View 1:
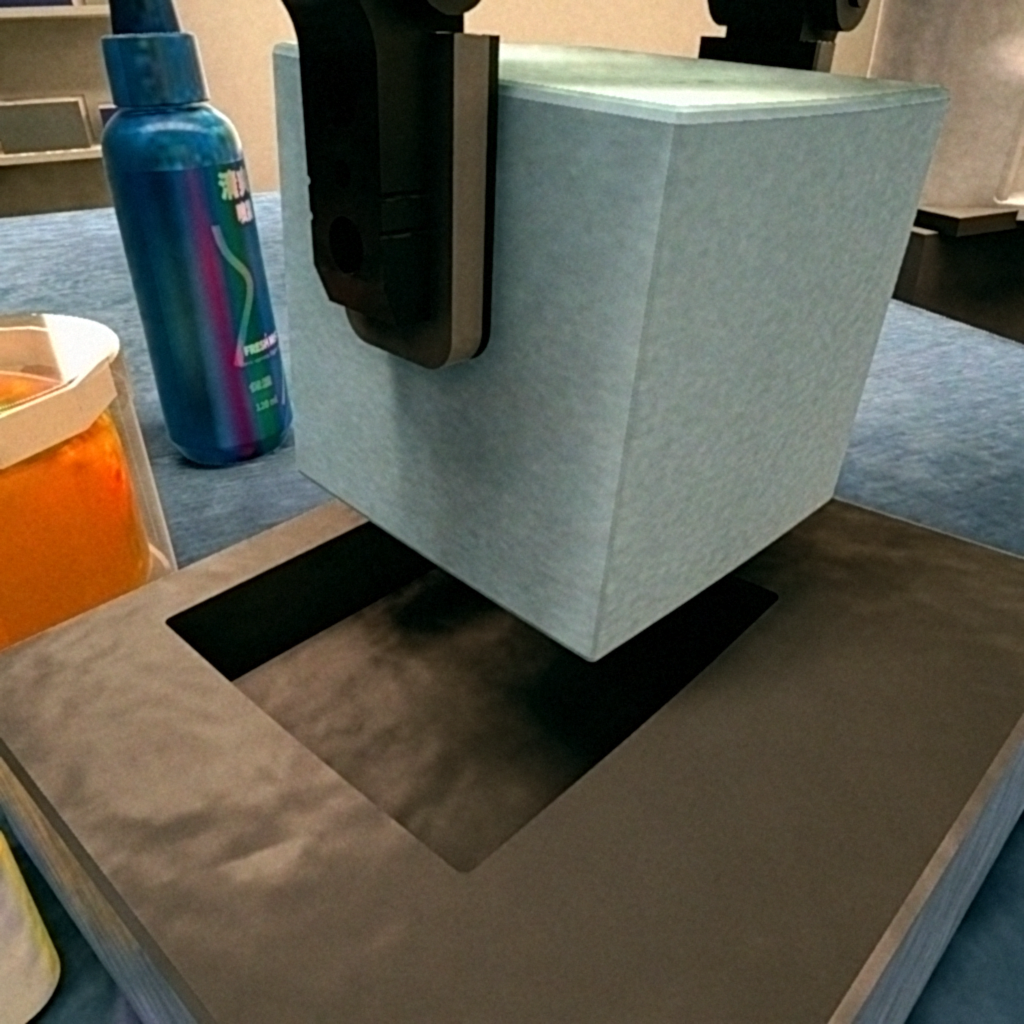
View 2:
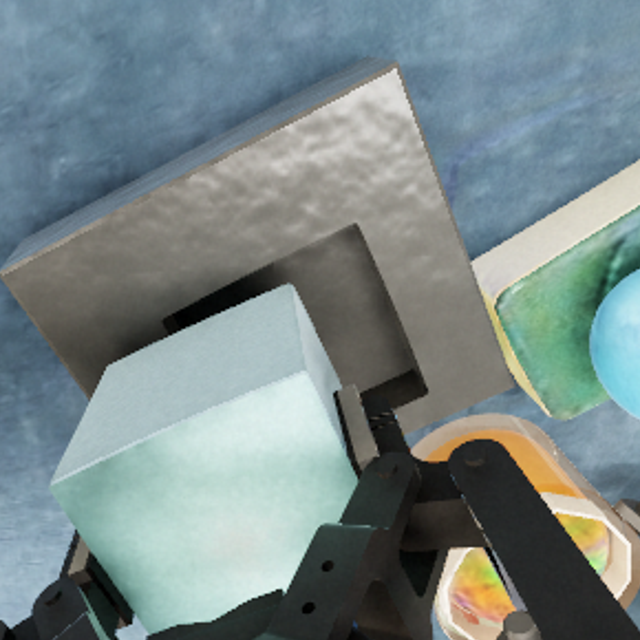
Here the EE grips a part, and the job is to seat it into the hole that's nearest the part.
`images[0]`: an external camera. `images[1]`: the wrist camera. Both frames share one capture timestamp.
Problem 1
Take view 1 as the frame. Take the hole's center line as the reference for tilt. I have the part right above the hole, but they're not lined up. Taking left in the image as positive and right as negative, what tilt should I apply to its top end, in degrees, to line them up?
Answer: 6°
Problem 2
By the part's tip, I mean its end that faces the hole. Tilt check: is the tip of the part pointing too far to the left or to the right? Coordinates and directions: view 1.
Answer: left
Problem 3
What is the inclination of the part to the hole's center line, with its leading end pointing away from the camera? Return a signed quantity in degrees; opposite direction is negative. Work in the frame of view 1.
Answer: +1
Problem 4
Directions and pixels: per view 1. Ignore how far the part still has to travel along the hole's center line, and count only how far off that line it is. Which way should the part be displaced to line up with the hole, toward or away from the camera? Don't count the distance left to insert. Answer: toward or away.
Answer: toward
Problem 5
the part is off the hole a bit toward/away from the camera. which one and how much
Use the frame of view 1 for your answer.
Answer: away, 19.1 mm
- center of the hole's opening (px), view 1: [471, 610]
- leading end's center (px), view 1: [566, 488]
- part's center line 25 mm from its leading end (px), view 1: [580, 359]
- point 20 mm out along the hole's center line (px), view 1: [463, 508]
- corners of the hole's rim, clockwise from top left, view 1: [156, 623], [474, 469], [786, 596], [465, 880]
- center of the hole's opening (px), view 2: [301, 357]
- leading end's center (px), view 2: [241, 406]
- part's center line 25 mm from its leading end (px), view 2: [240, 445]
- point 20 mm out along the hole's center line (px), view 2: [310, 385]
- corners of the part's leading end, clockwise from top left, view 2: [105, 363], [290, 279], [372, 448], [199, 515]
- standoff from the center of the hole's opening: 12.8 mm
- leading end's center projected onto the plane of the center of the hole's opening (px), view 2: [239, 388]
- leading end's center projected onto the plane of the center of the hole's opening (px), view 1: [566, 548]
